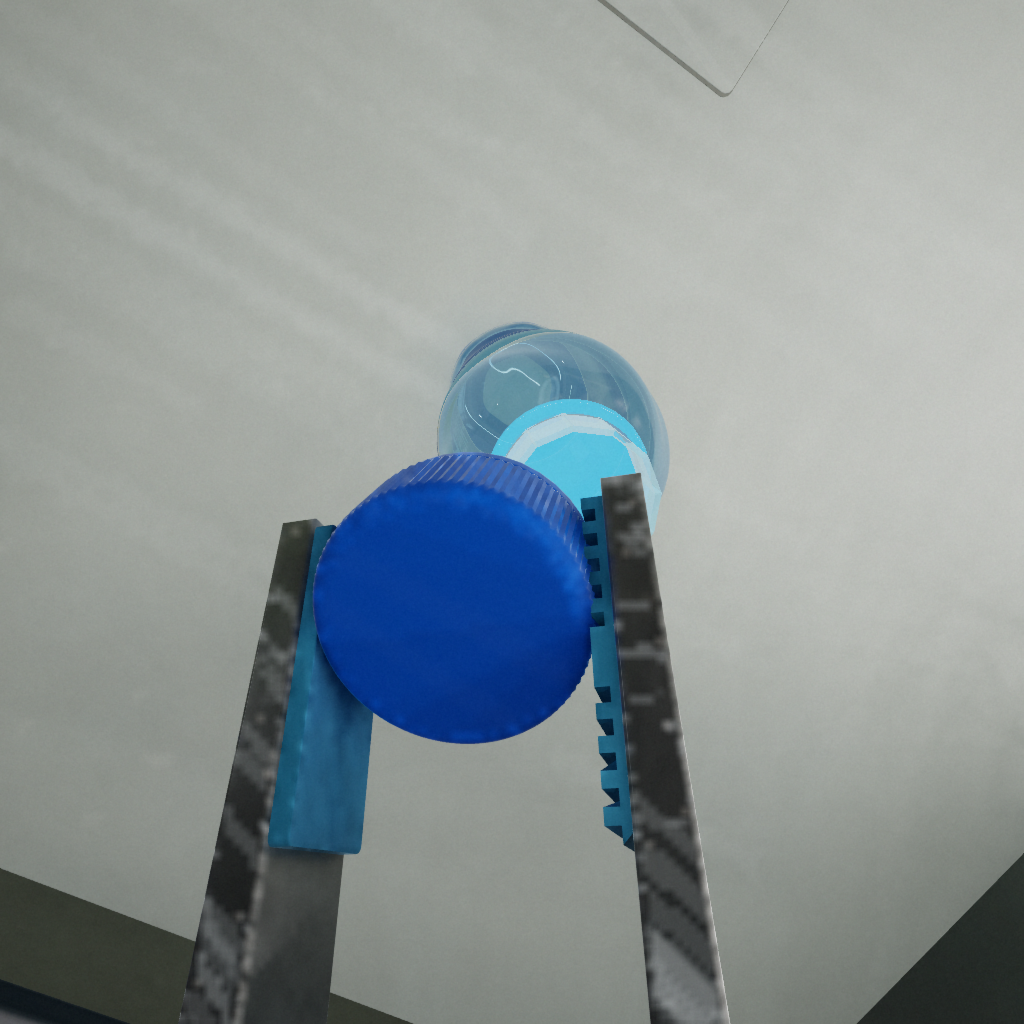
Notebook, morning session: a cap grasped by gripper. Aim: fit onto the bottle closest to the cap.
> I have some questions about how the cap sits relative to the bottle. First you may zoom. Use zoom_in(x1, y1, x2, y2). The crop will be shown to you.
zoom_in(140, 220, 690, 770)
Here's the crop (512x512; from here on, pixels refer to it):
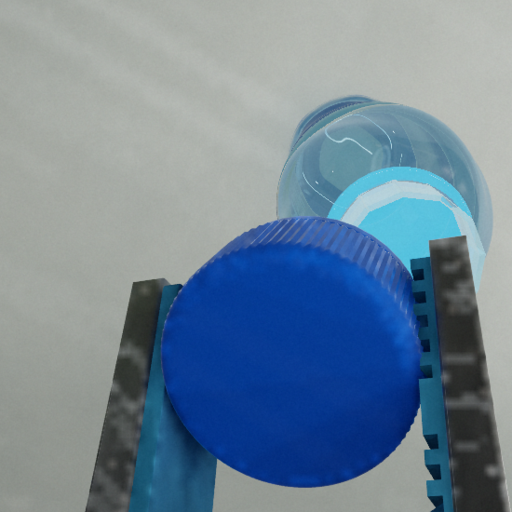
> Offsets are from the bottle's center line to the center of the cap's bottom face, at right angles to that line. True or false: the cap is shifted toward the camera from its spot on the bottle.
True
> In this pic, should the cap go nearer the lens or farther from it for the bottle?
Farther
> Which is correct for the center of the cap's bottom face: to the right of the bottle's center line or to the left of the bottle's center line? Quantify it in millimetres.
22.7 mm left
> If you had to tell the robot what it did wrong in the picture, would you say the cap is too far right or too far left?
I'd say it's too far left.
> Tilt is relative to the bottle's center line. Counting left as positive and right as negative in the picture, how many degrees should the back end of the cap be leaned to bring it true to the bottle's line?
-12°
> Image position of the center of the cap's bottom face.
(313, 324)
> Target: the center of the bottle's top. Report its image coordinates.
(411, 265)
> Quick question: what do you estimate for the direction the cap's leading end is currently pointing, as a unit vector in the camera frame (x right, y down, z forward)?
[0.16, -0.31, 0.94]
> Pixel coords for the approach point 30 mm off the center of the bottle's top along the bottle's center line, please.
(436, 310)
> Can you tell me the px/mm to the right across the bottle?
4.2
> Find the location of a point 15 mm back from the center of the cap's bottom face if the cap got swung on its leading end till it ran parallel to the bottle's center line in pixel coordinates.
(314, 360)
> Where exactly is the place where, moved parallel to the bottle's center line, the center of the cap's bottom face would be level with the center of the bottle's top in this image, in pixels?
(311, 266)
